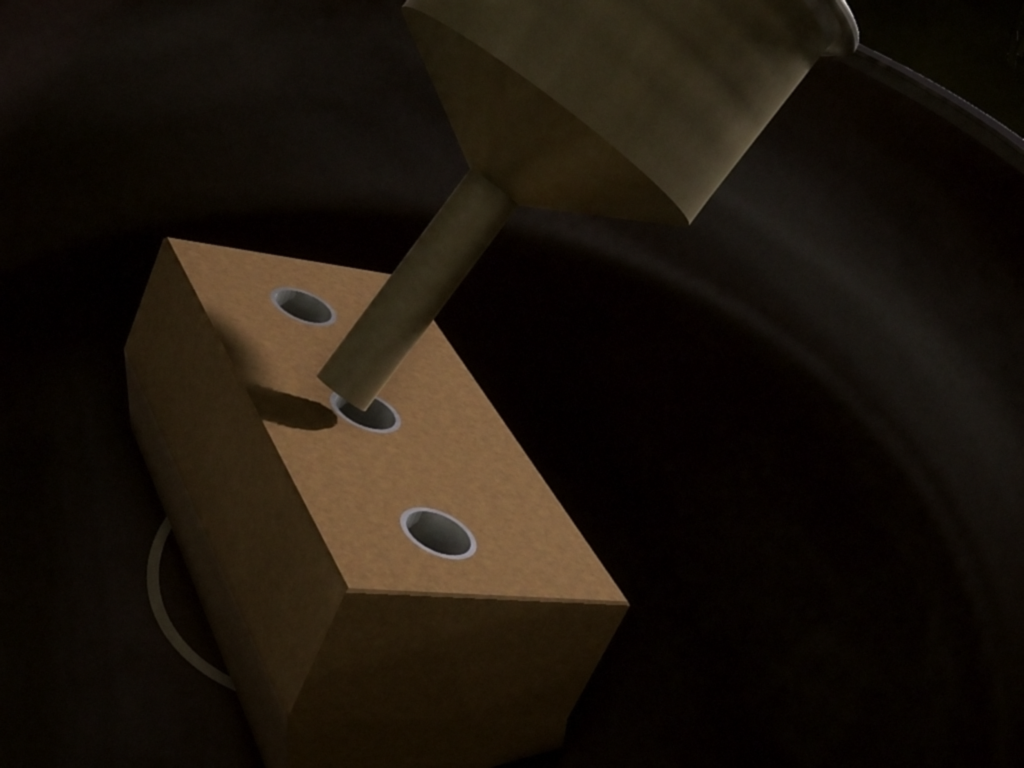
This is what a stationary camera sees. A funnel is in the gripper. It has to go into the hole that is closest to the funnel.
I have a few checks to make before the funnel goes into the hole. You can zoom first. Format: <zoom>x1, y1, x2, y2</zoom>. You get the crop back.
<zoom>240, 180, 520, 460</zoom>
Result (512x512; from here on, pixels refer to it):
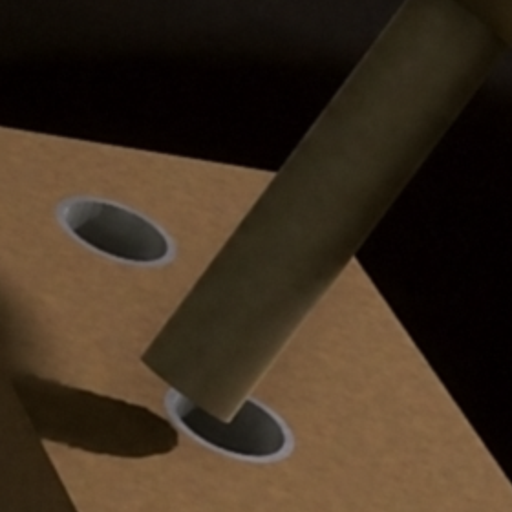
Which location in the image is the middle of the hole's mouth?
(229, 421)
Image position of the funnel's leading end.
(184, 389)
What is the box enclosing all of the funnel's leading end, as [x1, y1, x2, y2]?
[140, 357, 229, 422]
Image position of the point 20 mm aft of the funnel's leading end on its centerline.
(316, 213)
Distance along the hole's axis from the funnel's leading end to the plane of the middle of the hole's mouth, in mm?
4.8 mm
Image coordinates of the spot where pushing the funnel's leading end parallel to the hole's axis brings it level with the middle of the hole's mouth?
(166, 433)
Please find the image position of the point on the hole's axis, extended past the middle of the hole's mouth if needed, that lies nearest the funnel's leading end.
(248, 379)
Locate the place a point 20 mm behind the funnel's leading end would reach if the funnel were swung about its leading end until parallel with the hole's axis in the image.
(264, 205)
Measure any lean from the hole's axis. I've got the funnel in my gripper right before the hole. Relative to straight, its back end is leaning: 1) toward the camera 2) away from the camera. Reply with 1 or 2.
2
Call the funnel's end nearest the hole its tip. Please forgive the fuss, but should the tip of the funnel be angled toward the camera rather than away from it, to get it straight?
No
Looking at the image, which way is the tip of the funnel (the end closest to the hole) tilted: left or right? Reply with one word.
left
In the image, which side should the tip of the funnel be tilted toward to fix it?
Right
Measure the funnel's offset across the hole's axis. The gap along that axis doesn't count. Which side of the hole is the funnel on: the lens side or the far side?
the lens side
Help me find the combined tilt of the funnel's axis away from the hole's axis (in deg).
26
